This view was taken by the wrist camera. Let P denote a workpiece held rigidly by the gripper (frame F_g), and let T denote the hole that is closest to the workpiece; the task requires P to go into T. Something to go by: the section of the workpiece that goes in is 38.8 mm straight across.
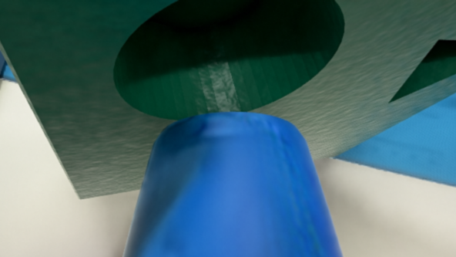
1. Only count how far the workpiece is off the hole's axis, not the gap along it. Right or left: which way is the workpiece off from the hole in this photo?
It's off to the left.
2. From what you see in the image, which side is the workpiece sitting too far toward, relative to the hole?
The left
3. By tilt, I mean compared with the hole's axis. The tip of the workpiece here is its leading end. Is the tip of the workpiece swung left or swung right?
It's swung right.
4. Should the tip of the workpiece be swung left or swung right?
It should be swung left.
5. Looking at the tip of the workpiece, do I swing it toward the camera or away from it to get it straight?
Toward
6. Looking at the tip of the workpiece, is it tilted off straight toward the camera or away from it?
Away
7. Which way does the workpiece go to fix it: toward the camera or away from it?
Toward the camera, 11.5 mm.
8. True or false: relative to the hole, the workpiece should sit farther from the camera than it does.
False
